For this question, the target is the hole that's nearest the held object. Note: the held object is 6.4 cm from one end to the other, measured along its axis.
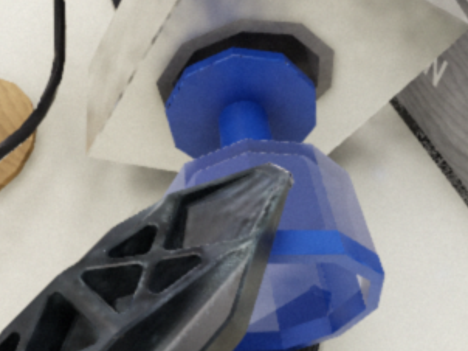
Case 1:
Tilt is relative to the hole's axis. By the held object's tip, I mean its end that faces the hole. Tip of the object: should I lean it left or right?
Left.
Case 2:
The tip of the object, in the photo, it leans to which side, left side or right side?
right
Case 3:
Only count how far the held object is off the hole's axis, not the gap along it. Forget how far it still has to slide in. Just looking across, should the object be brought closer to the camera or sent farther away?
closer
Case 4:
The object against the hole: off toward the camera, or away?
away
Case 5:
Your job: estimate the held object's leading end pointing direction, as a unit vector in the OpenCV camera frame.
[-0.19, -0.58, 0.79]
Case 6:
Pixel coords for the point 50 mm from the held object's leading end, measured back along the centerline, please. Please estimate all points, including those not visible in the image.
(265, 257)
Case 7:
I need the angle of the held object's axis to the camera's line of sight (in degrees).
40°
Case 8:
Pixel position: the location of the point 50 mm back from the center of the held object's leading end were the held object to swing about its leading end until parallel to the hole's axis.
(278, 277)
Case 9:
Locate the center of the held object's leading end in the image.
(241, 110)
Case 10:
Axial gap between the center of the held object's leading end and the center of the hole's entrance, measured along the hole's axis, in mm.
7.8 mm
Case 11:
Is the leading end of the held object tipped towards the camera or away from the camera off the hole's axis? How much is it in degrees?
Away, 14°
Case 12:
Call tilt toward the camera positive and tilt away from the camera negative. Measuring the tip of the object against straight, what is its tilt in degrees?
-14°
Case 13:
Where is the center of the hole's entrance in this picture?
(248, 84)
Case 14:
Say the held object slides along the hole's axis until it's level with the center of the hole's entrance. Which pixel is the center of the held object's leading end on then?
(237, 89)
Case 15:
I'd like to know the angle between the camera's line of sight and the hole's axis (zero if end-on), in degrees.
52°
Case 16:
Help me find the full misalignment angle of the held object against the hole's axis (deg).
15°
